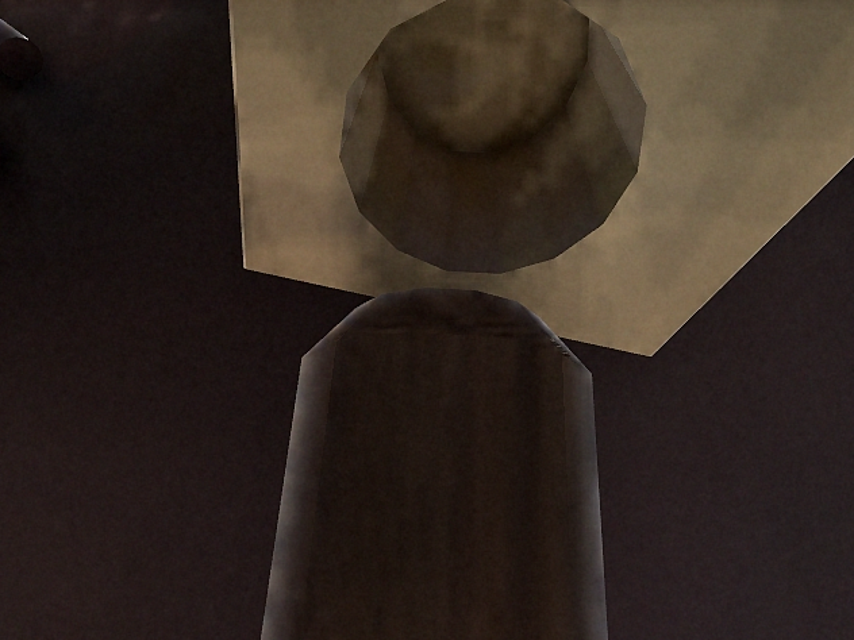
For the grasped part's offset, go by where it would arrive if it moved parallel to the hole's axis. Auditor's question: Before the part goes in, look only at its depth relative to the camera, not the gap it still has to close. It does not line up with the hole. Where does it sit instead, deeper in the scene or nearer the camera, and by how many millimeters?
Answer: Deeper in the scene, 11 mm
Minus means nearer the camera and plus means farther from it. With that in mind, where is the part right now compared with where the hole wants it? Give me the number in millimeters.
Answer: +11 mm
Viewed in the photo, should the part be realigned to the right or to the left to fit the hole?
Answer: Right
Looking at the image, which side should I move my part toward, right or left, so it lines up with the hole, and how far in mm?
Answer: Right, 4 mm
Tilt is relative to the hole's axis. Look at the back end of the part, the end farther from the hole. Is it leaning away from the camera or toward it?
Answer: Away
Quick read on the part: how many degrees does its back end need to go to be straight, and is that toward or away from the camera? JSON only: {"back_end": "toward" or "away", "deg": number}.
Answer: {"back_end": "toward", "deg": 21}
